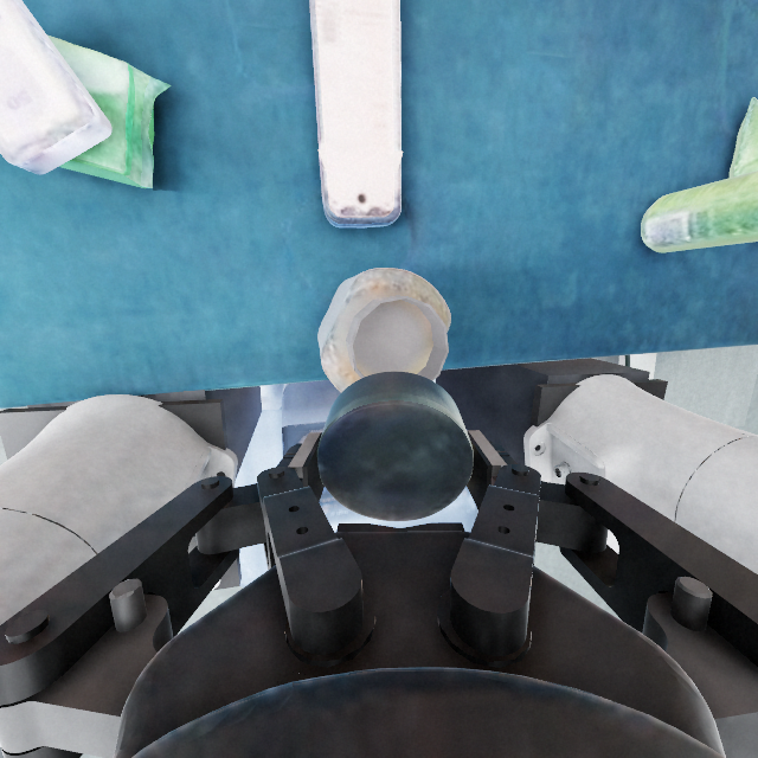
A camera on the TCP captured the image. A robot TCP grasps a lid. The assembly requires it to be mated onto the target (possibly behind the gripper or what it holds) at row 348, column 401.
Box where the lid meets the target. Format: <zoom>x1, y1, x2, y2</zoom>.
<zoom>200, 220, 550, 570</zoom>
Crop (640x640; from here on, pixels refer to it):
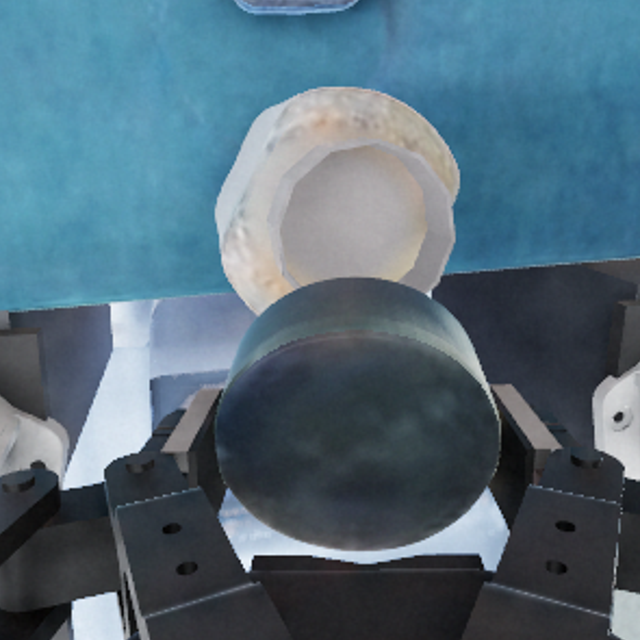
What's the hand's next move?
Swing the lid's tail end 12° to the right and 12° toward the top of the picture, pivoting on its leading end. Move the lid 12.7 mm to the right and 32.1 mm toward the top of the picture. Then guide it straight on.
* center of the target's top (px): [368, 234]
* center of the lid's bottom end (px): [355, 387]
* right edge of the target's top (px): [455, 231]
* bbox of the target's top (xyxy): [276, 139, 454, 323]
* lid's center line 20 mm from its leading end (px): [356, 440]
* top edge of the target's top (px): [369, 138]
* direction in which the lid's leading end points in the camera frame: [0.02, -0.45, 0.89]
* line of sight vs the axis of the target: 18°
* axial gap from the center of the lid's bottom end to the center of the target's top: 36.2 mm
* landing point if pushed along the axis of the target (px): [326, 340]
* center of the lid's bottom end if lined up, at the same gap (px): [408, 257]
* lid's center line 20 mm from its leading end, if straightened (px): [377, 422]
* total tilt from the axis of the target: 18°
